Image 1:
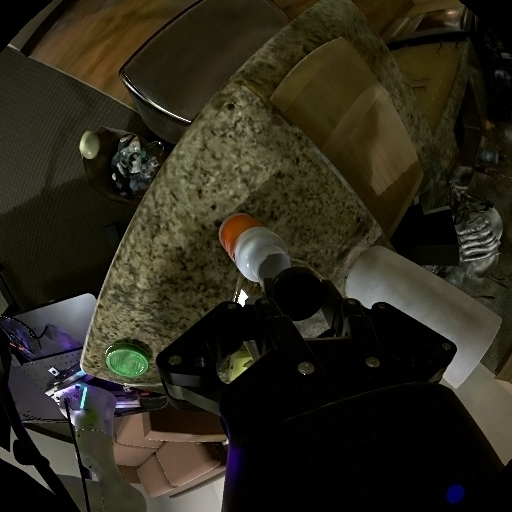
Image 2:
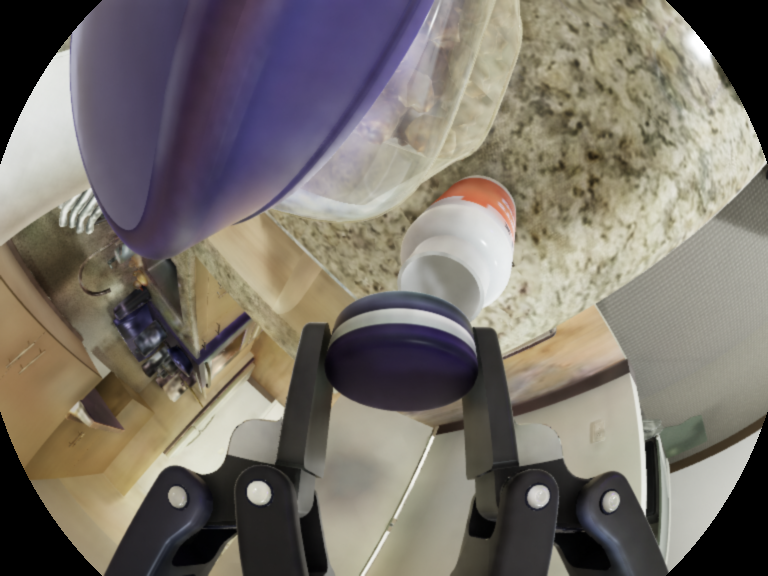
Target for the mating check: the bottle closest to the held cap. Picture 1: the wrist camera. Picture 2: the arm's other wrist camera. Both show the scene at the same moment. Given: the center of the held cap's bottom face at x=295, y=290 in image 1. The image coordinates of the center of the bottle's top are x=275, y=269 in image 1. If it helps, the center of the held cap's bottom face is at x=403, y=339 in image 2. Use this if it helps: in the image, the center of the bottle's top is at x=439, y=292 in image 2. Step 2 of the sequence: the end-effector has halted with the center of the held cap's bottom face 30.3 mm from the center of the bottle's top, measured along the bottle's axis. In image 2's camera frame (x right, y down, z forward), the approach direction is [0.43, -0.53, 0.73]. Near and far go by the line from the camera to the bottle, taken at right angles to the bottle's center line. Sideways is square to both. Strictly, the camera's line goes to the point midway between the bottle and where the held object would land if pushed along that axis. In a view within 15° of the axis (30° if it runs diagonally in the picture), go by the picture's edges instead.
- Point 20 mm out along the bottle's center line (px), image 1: x=286, y=280
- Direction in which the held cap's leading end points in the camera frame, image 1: [-0.03, -0.31, 0.95]
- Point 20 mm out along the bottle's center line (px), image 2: x=421, y=327
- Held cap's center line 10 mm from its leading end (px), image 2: x=401, y=369
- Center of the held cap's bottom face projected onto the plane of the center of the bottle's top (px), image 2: x=434, y=284
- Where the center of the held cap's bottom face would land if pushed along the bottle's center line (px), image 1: x=277, y=272
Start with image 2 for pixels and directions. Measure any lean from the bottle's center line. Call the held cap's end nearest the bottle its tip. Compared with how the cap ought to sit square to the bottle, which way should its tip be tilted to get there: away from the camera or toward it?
Away from the camera
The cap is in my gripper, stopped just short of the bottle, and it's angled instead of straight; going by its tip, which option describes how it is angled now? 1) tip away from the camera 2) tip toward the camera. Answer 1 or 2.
2
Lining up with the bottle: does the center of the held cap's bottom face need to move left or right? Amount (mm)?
2.9 mm right
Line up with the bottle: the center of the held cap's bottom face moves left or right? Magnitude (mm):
2.9 mm right
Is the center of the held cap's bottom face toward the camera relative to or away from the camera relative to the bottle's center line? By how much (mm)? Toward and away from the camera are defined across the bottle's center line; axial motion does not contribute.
2.3 mm toward
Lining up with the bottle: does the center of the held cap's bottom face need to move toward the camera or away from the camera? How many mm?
2.3 mm away
